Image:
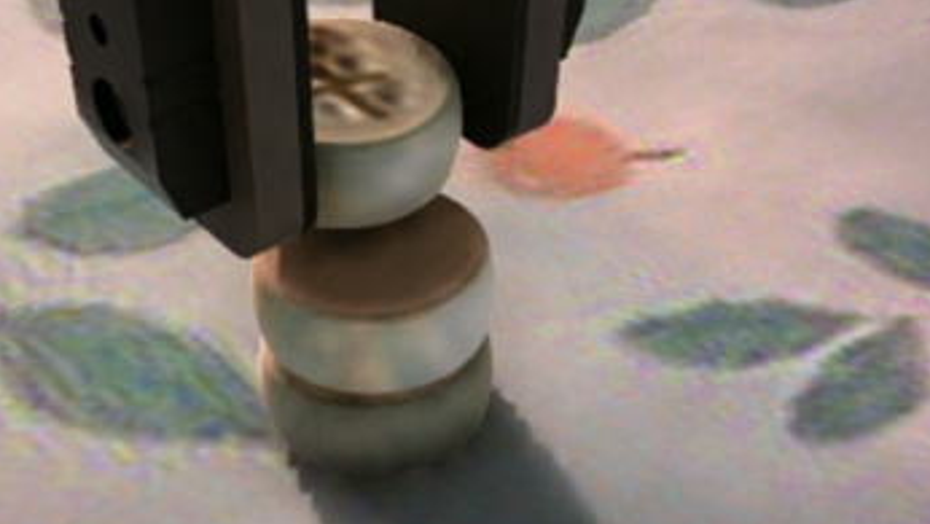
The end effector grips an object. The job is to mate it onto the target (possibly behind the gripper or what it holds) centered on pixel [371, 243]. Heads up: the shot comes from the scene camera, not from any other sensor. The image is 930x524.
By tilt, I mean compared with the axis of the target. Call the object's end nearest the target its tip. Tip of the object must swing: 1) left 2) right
2
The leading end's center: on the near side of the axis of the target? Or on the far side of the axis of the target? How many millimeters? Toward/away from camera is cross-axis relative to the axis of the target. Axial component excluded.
Far side, 10 mm
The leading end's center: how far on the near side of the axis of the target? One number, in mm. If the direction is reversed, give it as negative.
-10
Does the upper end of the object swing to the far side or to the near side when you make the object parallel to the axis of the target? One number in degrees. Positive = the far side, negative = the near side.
4
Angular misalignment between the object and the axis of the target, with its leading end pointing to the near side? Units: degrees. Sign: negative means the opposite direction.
-4
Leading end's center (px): (337, 159)
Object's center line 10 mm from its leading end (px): (339, 77)
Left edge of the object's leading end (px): (220, 158)
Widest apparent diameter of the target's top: 239 px
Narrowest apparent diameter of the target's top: 144 px
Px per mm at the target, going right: 10.0
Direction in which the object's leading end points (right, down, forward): [-0.06, 0.70, 0.71]
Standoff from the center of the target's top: 3 mm
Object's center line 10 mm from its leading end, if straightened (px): (332, 74)
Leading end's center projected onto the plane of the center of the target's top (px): (339, 185)
